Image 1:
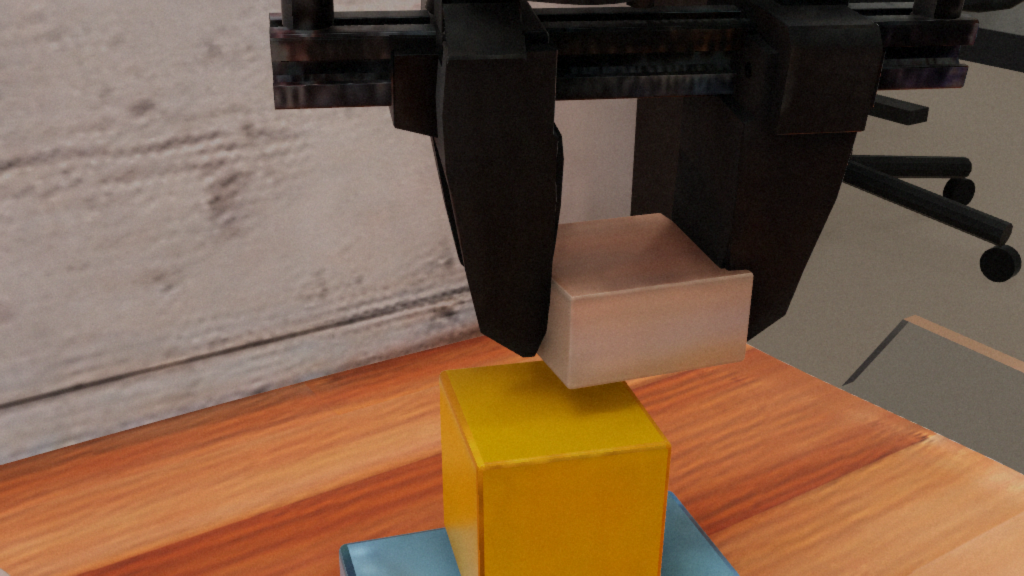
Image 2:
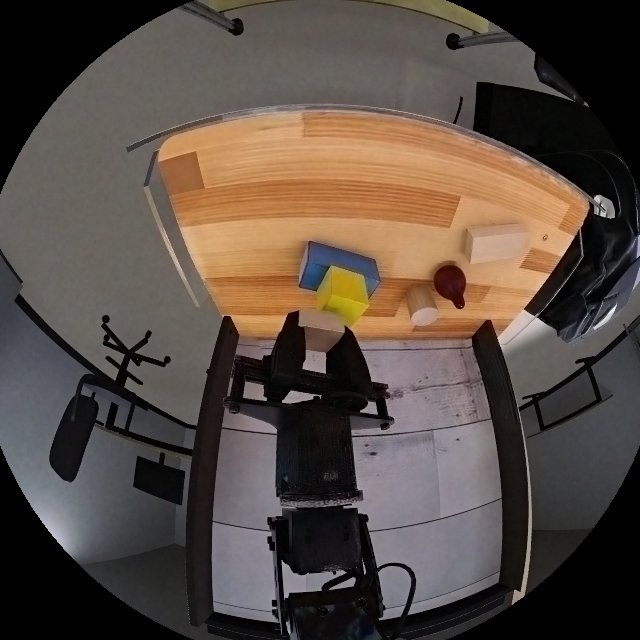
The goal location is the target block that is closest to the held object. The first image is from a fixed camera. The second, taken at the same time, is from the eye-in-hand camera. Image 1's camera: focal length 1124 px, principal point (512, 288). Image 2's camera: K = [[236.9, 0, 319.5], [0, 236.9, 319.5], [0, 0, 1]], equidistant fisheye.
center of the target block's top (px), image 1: (548, 403)
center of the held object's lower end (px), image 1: (616, 336)
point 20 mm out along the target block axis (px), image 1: (552, 280)
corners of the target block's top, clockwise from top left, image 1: (437, 368), (608, 351), (674, 443), (476, 467)
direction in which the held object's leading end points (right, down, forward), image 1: [-0.01, 0.93, 0.38]
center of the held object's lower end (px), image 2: (317, 322)
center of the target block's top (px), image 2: (341, 313)
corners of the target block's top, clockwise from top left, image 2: (331, 294), (370, 305), (350, 328), (315, 320)
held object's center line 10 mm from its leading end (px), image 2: (316, 334)
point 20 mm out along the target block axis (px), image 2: (343, 337)
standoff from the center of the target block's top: 0.004 m
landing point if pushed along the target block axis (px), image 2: (317, 317)
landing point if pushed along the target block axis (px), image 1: (614, 362)

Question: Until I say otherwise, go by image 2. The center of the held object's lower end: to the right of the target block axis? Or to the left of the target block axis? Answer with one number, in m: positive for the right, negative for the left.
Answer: -0.017

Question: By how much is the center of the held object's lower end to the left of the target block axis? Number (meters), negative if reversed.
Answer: 0.017

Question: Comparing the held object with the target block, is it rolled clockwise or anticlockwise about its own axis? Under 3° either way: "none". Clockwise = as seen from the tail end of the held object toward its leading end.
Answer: anticlockwise

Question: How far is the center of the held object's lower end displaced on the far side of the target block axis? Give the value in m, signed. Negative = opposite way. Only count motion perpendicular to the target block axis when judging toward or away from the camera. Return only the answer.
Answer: 0.005

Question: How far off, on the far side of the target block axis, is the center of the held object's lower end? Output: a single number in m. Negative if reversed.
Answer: 0.005

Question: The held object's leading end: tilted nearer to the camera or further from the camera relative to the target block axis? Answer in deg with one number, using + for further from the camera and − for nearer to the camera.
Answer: -1.0

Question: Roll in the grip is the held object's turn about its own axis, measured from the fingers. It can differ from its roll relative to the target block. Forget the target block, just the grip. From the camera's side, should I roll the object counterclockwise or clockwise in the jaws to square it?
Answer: clockwise

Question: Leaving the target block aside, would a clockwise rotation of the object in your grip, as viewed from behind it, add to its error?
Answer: No

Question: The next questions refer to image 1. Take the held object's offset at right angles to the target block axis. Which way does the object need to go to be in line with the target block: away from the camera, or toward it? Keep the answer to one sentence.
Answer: It needs to go toward the camera.
